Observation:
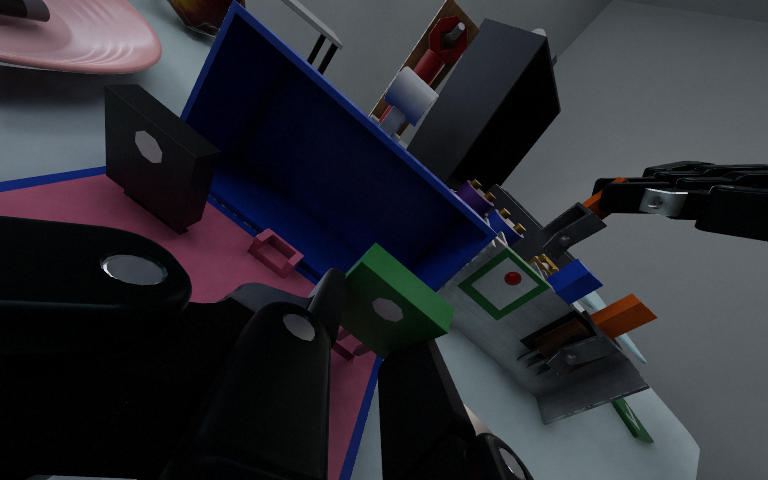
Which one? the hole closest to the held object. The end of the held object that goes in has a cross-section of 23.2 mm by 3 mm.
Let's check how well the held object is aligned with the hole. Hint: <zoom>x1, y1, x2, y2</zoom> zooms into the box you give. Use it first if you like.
<zoom>270, 170, 460, 360</zoom>
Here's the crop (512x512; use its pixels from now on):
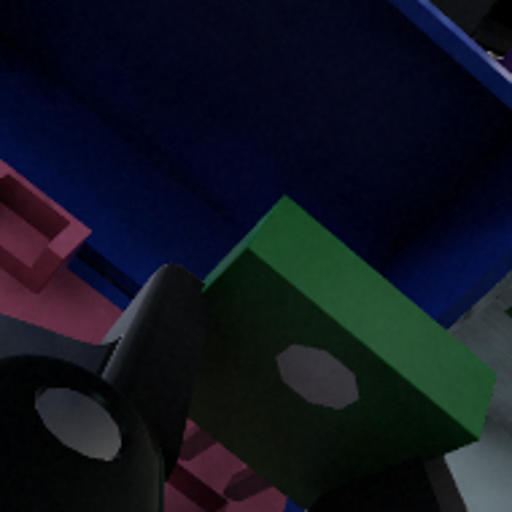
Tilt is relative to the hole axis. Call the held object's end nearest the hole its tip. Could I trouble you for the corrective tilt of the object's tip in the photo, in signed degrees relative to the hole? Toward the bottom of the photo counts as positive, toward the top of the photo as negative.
+4°
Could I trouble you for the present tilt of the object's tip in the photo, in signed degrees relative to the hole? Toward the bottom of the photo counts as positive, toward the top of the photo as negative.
-4°
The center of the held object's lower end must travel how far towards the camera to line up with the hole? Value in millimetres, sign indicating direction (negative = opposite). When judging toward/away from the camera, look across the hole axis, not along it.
0.6
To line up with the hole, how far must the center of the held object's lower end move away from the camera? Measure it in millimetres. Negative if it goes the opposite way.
-0.6
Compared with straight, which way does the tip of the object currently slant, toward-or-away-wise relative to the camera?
Away from the camera
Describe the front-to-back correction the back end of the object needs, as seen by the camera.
Leaning away from the camera
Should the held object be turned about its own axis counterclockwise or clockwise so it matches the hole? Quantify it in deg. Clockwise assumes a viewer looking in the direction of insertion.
Counterclockwise, 2°
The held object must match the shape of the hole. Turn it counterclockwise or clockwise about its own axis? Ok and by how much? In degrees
Counterclockwise, 2°
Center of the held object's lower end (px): (176, 453)
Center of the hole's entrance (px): (162, 465)
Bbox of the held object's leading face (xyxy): [117, 405, 233, 502]
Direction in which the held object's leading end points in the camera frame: [-0.51, 0.52, 0.69]
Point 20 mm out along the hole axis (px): (235, 399)
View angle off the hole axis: 40°
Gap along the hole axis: 3.2 mm
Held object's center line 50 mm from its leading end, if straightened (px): (391, 258)
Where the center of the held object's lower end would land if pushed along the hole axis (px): (165, 463)
